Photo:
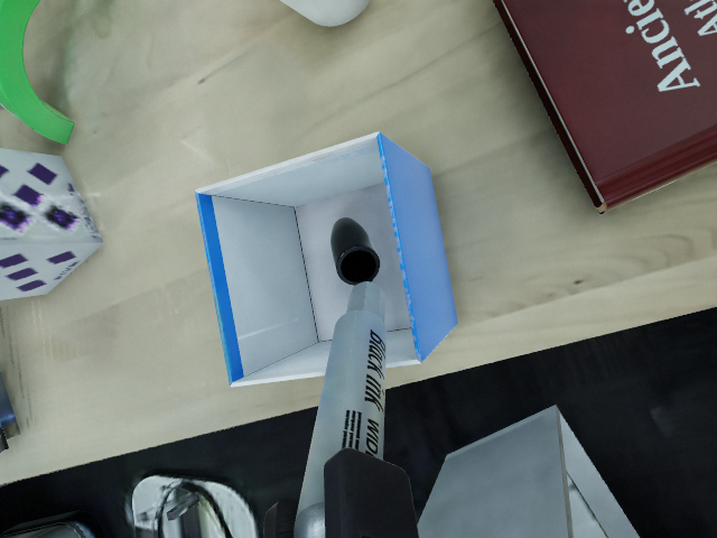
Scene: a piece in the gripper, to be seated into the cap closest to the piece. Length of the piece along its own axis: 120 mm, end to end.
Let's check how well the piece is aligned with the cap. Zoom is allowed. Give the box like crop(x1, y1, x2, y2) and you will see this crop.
crop(270, 220, 450, 400)
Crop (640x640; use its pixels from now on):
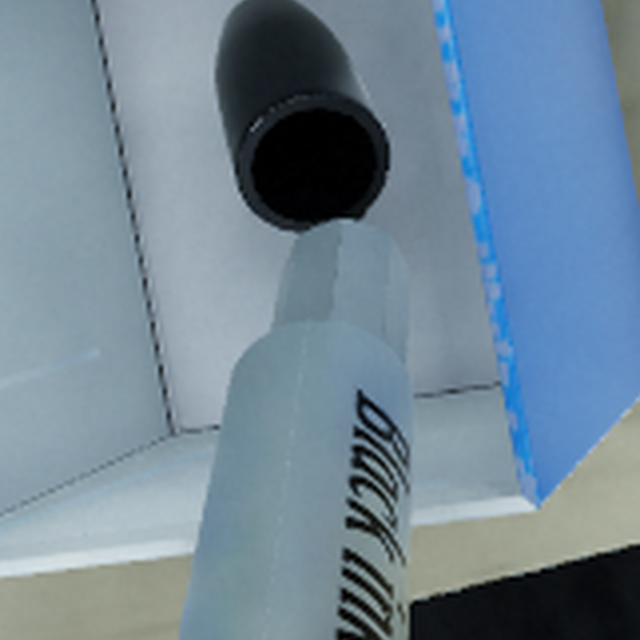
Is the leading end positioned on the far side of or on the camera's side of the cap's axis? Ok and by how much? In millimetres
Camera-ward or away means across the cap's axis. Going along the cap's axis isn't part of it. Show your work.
Leading end at (345,273), cap at (314,166)
Gap along the axis ≈ 26.7 mm
Pushed straight in, it lands at (312,177)
Its miss has a component of 9.8 px away from the camera
Scale that way ≈ 6.27 px/mm
Offset = 9.8 / 6.27 = 1.6 mm
Answer: far side, 1.6 mm
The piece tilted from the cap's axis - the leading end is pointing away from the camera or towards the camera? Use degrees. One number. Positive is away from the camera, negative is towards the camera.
4
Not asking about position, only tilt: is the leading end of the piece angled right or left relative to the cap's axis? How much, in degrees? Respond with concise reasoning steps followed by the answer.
Leading end at (345,273)
50 mm back along its center line: (317,528)
If it were straight, that would be at (432,527)
The difference has a component of 109.5 px left
At about 9.99 px/mm, that's 109.5 / 9.99 = 11.0 mm
Its back end leans asin(11.0 / 50) = 13° that way, so its leading end points right
Answer: right, 13 degrees
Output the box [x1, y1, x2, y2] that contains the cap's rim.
[251, 108, 376, 221]
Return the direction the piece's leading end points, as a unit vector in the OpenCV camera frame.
[0.07, -0.46, 0.89]
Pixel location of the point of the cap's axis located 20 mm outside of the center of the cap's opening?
(338,236)
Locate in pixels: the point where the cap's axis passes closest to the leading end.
(347,262)
